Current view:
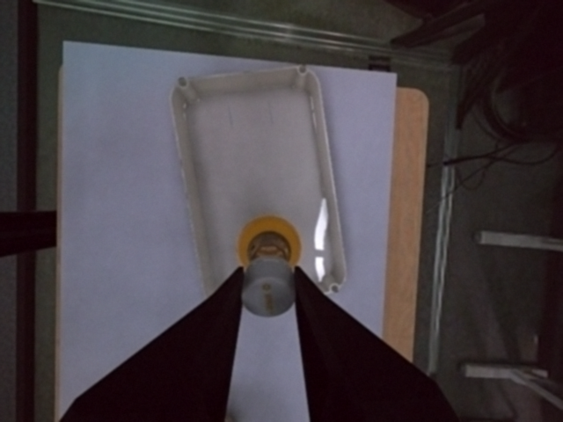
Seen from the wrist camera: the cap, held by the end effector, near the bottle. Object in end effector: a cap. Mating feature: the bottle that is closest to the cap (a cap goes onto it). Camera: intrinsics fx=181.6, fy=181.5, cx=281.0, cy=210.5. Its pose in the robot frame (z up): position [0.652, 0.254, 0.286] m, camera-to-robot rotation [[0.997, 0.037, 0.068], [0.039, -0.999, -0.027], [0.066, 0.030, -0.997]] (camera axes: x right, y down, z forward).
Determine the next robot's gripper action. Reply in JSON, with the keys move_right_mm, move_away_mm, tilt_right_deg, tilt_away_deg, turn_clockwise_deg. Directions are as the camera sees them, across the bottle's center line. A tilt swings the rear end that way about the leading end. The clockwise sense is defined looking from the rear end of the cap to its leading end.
{"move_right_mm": 0.1, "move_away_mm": -5.7, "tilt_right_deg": 1, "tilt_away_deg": -22, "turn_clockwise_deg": 0}
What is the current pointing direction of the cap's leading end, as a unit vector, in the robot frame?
[0.00, 0.38, -0.93]
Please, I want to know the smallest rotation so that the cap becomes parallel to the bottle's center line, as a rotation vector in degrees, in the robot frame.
[-22, 0, 0]
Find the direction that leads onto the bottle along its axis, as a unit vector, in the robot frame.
[0.00, 0.00, -1.00]
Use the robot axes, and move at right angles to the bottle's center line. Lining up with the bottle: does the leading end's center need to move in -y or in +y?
+y
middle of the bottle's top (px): (269, 261)
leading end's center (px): (269, 274)
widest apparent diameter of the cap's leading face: 48 px
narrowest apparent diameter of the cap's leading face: 37 px
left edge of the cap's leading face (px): (244, 275)
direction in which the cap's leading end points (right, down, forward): [-0.05, -0.41, 0.91]
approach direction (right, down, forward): [-0.07, -0.03, 1.00]
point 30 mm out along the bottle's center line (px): (269, 279)
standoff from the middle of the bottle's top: 8.8 mm
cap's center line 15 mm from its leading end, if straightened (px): (269, 284)
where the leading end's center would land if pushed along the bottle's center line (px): (269, 269)
